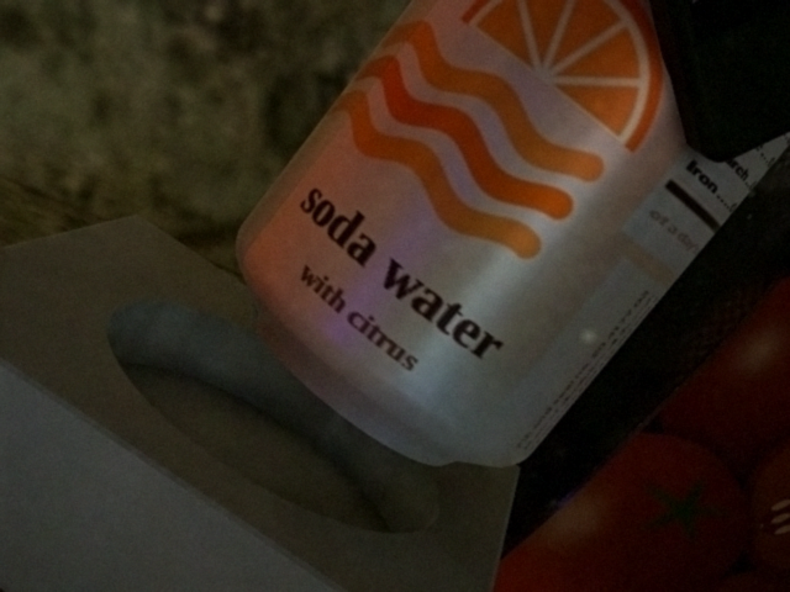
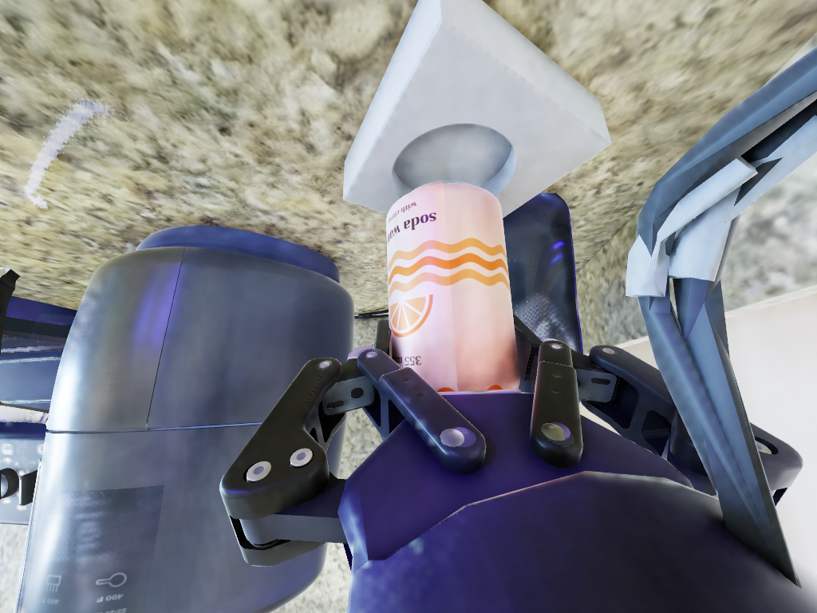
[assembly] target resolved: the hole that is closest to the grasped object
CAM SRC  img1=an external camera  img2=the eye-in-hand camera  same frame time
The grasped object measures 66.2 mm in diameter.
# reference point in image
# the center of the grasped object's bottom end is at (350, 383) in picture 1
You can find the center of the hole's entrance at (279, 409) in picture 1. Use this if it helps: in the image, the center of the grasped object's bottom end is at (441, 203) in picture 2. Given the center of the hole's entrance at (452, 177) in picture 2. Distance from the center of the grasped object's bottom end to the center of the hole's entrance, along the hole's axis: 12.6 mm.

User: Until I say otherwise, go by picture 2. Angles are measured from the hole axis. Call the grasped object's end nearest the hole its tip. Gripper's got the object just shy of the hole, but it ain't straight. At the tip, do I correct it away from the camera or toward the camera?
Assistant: Away

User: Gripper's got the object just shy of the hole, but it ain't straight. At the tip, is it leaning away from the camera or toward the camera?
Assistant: Toward

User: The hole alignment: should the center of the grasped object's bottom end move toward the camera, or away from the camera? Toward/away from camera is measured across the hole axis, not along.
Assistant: toward

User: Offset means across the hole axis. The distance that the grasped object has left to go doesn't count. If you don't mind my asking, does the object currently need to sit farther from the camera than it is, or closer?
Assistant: closer

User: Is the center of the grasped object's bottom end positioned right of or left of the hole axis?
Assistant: left

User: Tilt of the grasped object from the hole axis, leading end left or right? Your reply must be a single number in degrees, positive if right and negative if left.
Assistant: 0

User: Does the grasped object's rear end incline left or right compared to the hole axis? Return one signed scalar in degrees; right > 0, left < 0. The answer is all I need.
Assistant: 0

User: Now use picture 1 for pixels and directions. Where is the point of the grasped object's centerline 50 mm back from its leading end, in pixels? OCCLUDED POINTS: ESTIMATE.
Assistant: (523, 167)

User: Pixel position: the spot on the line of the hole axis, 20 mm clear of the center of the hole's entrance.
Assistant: (334, 322)

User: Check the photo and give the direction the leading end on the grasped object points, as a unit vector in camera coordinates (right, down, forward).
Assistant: [-0.61, 0.78, 0.15]

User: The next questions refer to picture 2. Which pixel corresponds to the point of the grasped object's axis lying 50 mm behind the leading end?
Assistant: (446, 284)

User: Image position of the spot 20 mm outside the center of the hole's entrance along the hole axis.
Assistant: (454, 207)

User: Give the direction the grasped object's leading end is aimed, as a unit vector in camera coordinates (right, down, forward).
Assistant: [-0.04, -0.98, 0.18]

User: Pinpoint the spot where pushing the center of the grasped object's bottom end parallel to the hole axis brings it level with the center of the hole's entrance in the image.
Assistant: (440, 185)

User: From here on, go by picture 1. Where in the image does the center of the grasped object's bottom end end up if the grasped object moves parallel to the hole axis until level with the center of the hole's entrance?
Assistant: (315, 438)
